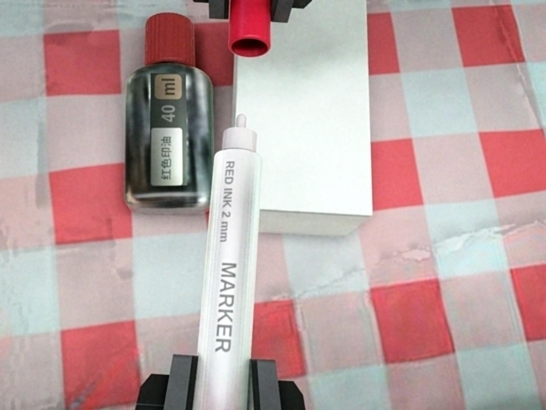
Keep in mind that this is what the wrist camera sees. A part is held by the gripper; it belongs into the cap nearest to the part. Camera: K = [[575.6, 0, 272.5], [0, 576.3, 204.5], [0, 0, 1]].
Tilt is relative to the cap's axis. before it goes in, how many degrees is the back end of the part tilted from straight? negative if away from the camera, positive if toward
+4°

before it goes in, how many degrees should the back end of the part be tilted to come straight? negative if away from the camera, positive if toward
-4°

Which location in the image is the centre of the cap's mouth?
x=249, y=47

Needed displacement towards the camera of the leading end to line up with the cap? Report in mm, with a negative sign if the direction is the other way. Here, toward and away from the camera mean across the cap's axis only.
-2.9

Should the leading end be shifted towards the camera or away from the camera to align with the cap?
Away

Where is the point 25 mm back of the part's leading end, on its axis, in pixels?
x=236, y=189

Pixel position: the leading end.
x=241, y=114

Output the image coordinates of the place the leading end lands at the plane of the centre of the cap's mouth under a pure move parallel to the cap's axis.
x=242, y=43

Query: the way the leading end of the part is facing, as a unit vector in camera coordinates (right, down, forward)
[0.05, -0.95, 0.30]

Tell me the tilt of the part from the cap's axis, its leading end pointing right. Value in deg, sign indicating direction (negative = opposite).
3

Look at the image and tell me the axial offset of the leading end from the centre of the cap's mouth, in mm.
24.5
